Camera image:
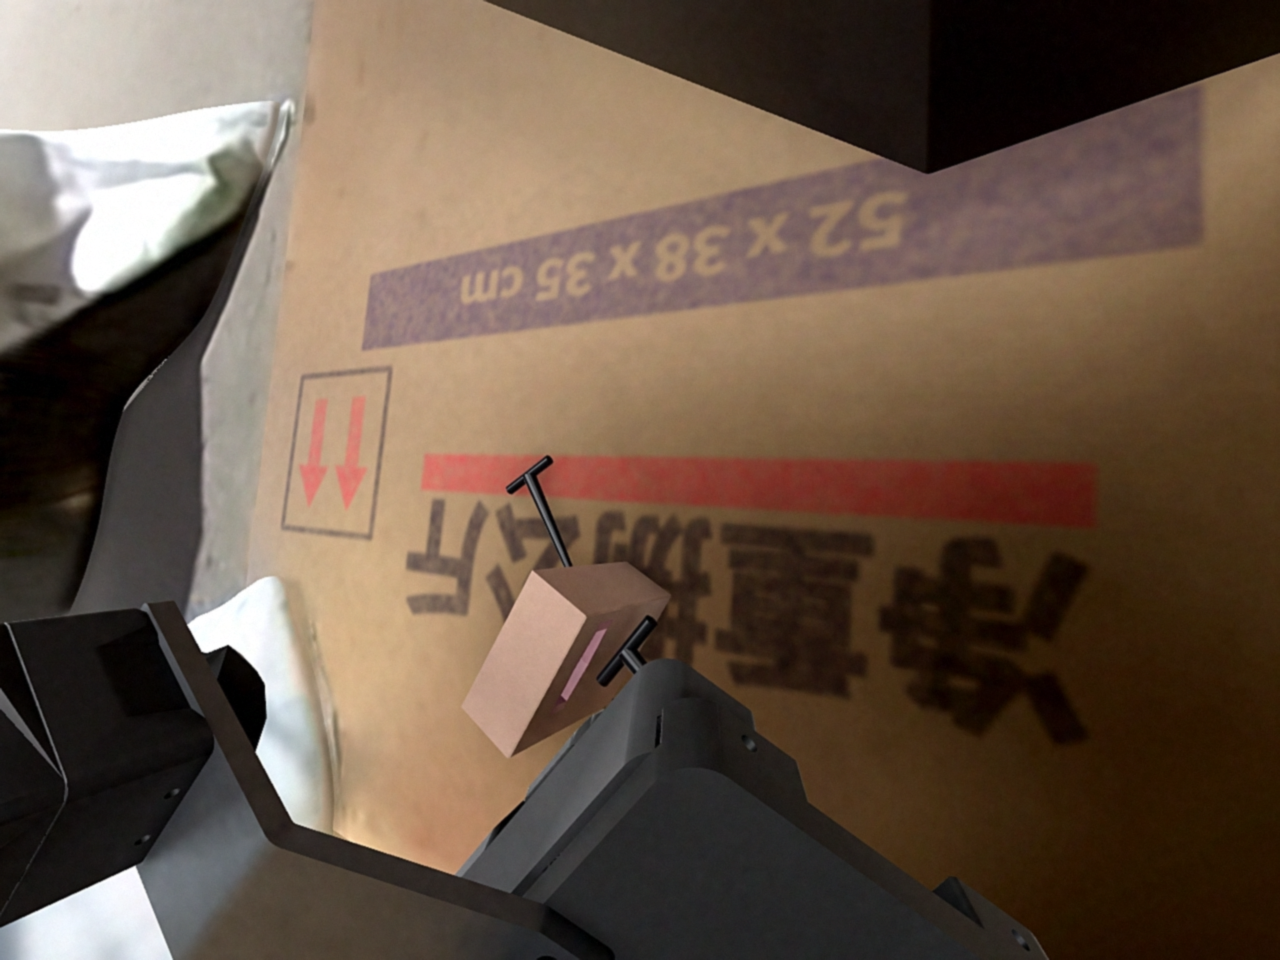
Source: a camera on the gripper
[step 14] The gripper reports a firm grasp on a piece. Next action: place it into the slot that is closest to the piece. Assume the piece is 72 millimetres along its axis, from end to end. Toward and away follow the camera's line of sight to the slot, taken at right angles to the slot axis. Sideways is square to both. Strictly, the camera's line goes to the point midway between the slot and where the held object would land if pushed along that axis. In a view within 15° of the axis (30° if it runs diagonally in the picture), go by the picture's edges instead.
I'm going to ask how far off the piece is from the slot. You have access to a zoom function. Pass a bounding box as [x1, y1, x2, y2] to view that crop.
[470, 500, 750, 780]
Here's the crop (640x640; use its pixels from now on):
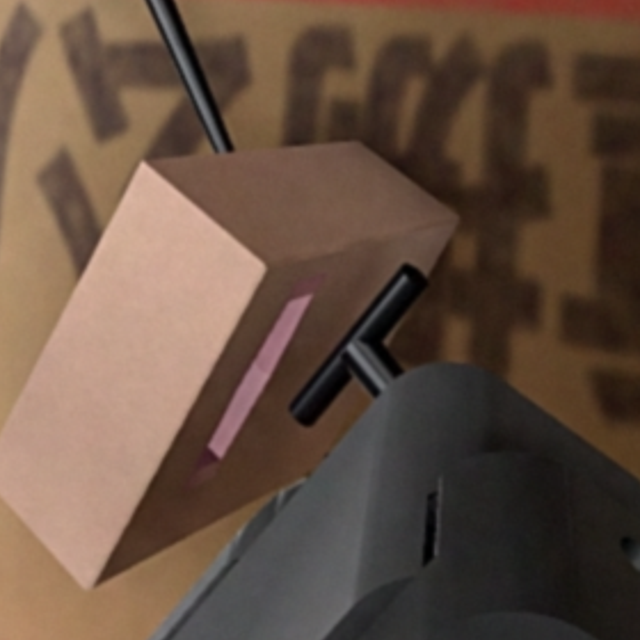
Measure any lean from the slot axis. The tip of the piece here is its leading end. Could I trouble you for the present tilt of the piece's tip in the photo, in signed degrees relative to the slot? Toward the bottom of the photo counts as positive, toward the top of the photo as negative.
-10.3°
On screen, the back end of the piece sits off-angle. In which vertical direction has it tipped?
Down
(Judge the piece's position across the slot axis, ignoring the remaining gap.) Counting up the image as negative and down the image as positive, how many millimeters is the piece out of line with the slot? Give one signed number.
-13.7 mm
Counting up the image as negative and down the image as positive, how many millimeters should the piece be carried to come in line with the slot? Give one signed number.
+13.7 mm
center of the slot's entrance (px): [254, 382]
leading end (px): [347, 333]
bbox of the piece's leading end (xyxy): [283, 261, 411, 403]
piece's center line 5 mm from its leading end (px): [368, 360]
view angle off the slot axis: 70.4°
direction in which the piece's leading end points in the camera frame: [-0.63, -0.61, 0.48]
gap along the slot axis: 7.9 mm
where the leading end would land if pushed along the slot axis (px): [307, 299]
